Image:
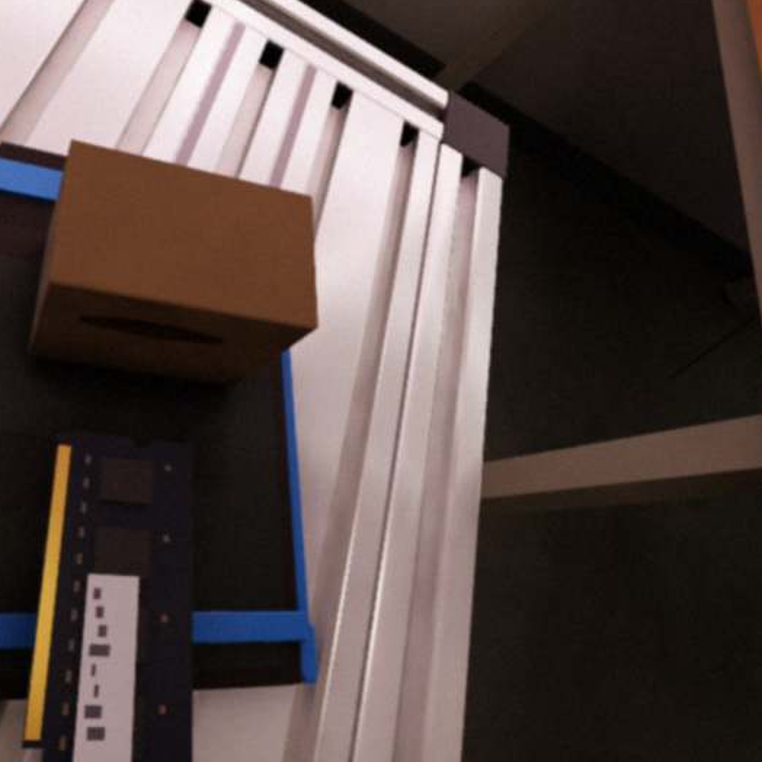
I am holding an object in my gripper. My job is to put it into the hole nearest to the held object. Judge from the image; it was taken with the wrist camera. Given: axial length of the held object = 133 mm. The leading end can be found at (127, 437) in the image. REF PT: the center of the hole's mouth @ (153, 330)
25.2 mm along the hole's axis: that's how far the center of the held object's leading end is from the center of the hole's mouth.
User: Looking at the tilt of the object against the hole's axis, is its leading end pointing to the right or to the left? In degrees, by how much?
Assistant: 2° left
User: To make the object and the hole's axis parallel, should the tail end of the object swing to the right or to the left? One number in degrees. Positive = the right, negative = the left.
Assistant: -2
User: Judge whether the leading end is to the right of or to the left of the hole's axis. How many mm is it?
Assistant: 4.1 mm left
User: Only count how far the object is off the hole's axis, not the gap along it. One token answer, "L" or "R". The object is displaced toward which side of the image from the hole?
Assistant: L
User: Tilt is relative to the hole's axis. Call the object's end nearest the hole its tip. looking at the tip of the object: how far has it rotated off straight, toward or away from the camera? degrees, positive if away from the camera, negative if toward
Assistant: +6°
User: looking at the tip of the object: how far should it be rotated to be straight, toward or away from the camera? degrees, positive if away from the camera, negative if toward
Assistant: -6°
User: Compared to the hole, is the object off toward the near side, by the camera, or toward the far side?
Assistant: Toward the far side, 1.7 mm.
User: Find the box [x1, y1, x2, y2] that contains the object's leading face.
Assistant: [58, 428, 192, 446]
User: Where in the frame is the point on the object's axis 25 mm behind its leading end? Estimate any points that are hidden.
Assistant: (120, 560)
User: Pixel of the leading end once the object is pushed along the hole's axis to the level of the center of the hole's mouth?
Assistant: (136, 331)
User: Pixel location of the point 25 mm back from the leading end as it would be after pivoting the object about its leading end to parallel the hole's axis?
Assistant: (116, 561)
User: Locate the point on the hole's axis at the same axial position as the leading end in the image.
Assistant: (146, 437)
